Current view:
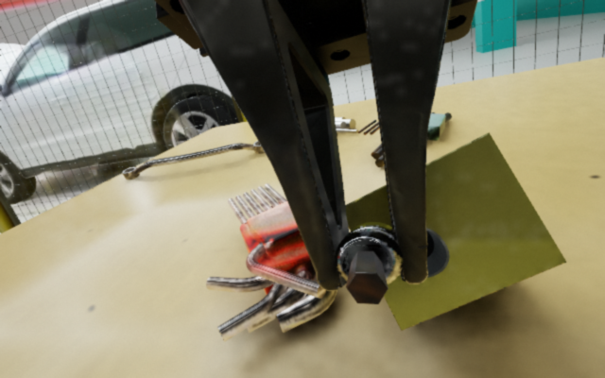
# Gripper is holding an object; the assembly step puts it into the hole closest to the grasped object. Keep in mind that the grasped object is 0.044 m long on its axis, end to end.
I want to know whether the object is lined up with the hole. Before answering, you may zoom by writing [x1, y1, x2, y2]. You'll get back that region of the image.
[290, 158, 510, 378]
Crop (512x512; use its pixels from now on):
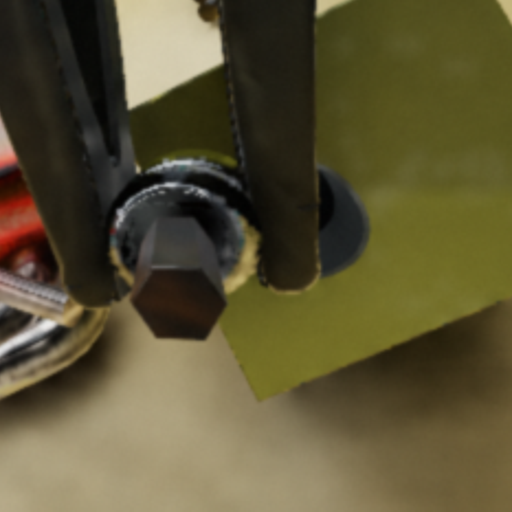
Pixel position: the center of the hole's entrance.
(295, 221)
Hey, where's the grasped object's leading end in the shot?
(197, 210)
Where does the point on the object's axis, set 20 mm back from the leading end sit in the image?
(189, 240)
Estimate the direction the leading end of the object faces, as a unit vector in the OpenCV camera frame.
[0.24, 0.02, 0.97]
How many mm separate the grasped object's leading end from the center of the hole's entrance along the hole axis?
Hard to tell when looking along the axis: about 13 to 26 mm. A side view would settle it.
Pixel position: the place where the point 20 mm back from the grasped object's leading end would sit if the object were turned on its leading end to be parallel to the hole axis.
(192, 237)
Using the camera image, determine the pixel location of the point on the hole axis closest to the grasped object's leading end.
(311, 243)
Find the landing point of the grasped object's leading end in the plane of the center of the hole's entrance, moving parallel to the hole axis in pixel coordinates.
(200, 193)
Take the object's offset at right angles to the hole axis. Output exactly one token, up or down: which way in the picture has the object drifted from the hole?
up
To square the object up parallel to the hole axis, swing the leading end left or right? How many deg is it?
1 degree left
